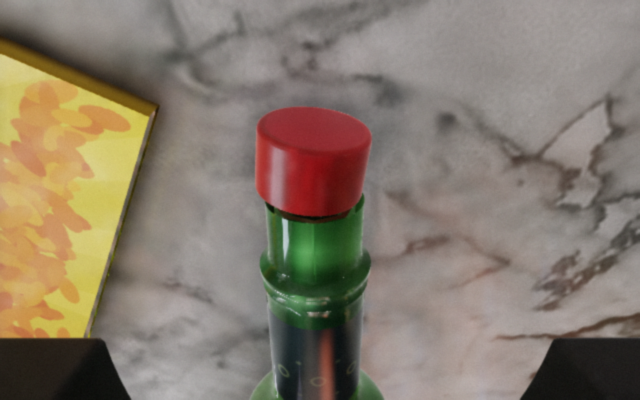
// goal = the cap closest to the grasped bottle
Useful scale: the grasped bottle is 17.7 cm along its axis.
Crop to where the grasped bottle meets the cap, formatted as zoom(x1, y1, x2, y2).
zoom(80, 10, 470, 400)
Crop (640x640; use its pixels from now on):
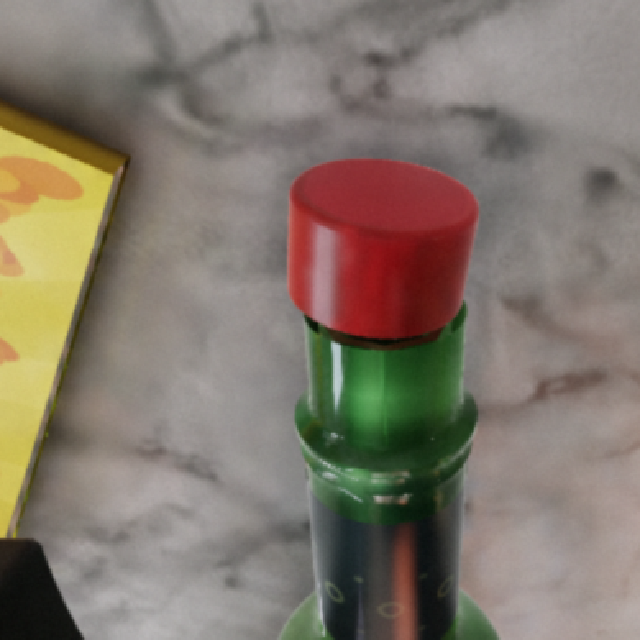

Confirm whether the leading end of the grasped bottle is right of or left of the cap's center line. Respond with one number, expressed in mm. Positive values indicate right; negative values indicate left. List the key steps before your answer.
Leading end at [385, 307], cap at [375, 287]
Gap along the axis ≈ 3.2 mm
Pushed straight in, it lands at [387, 287]
Its miss has a component of 11.5 px right
Scale that way ≈ 7.49 px/mm
Offset = 11.5 / 7.49 = 1.5 mm
=> 1.5

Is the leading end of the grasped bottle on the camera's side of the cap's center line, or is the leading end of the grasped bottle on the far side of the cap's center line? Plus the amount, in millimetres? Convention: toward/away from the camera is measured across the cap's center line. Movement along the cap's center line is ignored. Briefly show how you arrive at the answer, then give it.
Leading end at [385, 307], cap at [375, 287]
Gap along the axis ≈ 3.2 mm
Pushed straight in, it lands at [387, 287]
Its miss has a component of 1.6 px away from the camera
Scale that way ≈ 3.86 px/mm
Offset = 1.6 / 3.86 = 0.4 mm
=> Far side, 0.4 mm

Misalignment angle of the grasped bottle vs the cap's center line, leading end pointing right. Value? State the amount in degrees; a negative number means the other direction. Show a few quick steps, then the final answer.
Leading end at [385, 307]
50 mm back along its center line: [388, 561]
If it were straight, that would be at [357, 541]
The difference has a component of 31.5 px right
At about 5.7 px/mm, that's 31.5 / 5.7 = 5.5 mm
Its rear end leans asin(5.5 / 50) = 6° that way, so its leading end points left
=> -6

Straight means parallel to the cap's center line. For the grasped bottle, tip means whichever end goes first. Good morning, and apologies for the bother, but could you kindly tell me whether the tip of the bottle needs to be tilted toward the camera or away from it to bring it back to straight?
Toward

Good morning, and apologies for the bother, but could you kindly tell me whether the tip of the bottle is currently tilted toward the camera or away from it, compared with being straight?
Away

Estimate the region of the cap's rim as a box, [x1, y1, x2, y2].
[290, 247, 460, 336]

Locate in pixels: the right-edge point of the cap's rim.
[460, 297]

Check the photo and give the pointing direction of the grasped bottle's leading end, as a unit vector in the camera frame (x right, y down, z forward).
[0.00, -0.88, -0.48]

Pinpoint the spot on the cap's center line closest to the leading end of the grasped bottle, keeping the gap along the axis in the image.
[373, 307]
